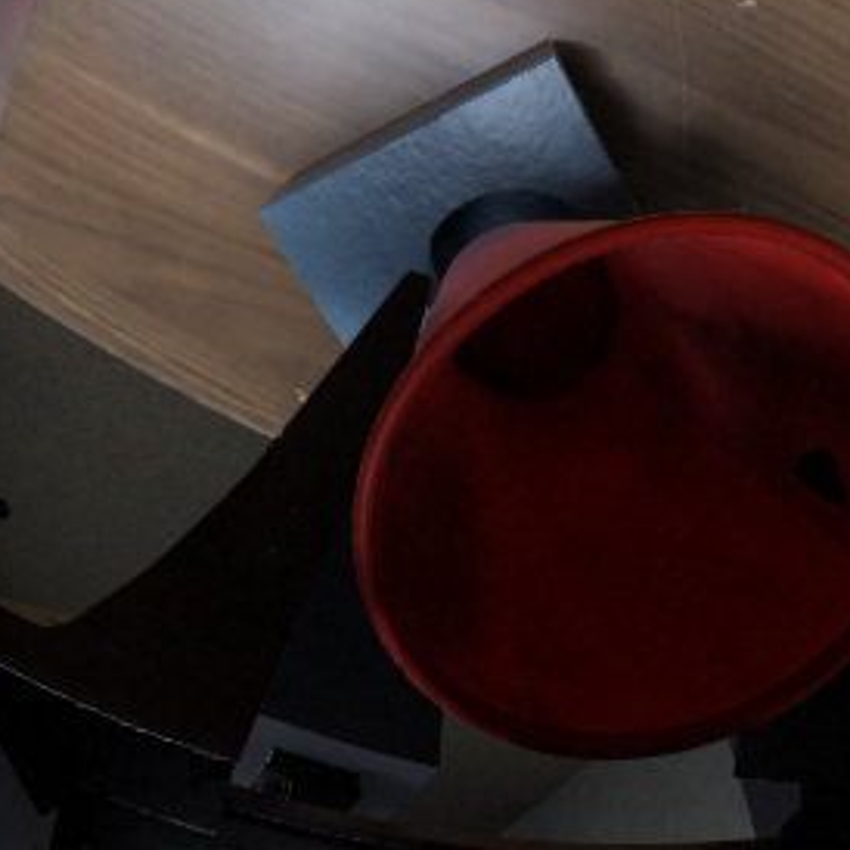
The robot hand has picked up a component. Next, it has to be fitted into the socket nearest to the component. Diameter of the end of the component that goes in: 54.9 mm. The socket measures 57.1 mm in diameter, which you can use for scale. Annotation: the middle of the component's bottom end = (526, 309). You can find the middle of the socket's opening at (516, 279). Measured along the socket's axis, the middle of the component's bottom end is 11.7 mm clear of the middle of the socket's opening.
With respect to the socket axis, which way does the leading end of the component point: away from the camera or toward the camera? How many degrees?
15° away

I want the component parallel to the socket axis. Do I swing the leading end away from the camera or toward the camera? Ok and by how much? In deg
15° toward

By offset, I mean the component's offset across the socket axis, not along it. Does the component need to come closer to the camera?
Yes.

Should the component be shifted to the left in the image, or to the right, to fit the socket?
It should be shifted to the left.

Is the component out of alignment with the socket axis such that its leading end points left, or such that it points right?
left

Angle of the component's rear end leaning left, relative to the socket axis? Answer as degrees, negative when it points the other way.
-7
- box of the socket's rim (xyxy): [421, 189, 610, 360]
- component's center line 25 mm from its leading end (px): (539, 328)
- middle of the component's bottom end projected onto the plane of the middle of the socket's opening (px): (526, 291)
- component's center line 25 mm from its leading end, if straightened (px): (528, 351)
